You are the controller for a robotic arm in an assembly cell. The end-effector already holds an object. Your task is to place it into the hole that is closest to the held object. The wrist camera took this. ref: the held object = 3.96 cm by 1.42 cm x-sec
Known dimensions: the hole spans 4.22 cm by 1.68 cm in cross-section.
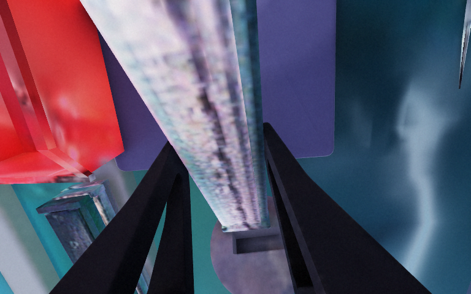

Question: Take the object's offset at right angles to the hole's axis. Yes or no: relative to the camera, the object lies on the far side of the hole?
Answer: Yes
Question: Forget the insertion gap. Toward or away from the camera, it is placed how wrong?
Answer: Too far away from the camera
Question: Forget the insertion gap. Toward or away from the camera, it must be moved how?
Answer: Toward the camera
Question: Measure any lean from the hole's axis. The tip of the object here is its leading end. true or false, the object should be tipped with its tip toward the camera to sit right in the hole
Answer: true
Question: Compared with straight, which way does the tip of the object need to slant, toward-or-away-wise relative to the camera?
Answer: Toward the camera
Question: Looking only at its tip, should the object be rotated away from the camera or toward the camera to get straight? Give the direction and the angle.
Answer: Toward the camera, 3°
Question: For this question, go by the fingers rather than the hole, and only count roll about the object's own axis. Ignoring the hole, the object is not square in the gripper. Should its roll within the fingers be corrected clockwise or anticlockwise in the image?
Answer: Anticlockwise
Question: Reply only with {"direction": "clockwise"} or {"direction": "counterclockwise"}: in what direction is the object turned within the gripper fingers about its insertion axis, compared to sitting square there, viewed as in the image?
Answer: {"direction": "clockwise"}
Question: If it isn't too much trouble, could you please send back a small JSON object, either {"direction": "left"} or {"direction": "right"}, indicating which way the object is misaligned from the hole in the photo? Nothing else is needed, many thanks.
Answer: {"direction": "left"}
